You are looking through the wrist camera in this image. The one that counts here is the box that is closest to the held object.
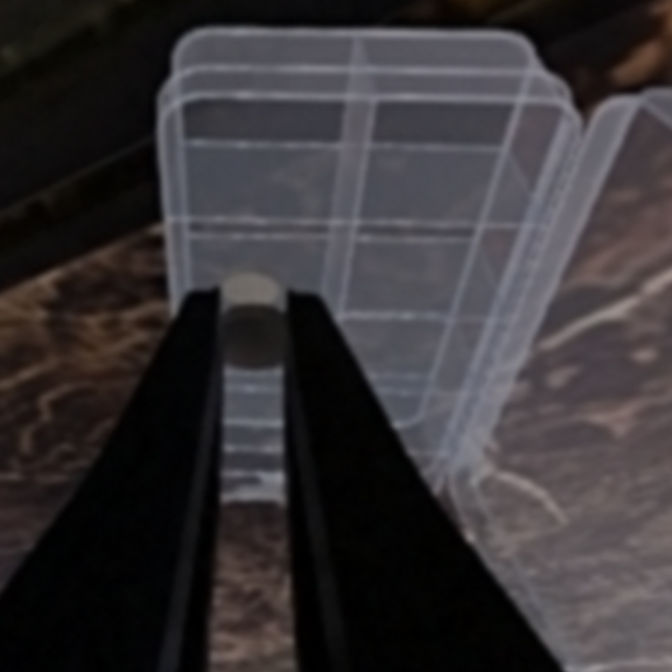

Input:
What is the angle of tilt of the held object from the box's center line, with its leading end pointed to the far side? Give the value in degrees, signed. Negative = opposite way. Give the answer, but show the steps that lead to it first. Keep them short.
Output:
Leading end at [253, 324]
10 mm back along its center line: [252, 382]
If it were straight, that would be at [253, 385]
The difference has a component of 2.8 px to the near side
At about 4.15 px/mm, that's 2.8 / 4.15 = 0.7 mm
Its back end leans asin(0.7 / 10) = 4° that way, so its leading end points to the far side
So: +4

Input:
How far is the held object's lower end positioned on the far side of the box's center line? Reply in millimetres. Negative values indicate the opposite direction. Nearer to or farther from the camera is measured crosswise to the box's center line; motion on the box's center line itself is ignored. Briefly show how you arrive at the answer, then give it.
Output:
Leading end at [253, 324], box at [258, 270]
Gap along the axis ≈ 17.3 mm
Pushed straight in, it lands at [253, 237]
Its miss has a component of 33.4 px to the near side
Scale that way ≈ 3.96 px/mm
Offset = 33.4 / 3.96 = 8.4 mm
So: -8.4

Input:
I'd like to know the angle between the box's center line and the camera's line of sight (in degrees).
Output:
50 degrees

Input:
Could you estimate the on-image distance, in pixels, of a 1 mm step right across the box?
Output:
5.7
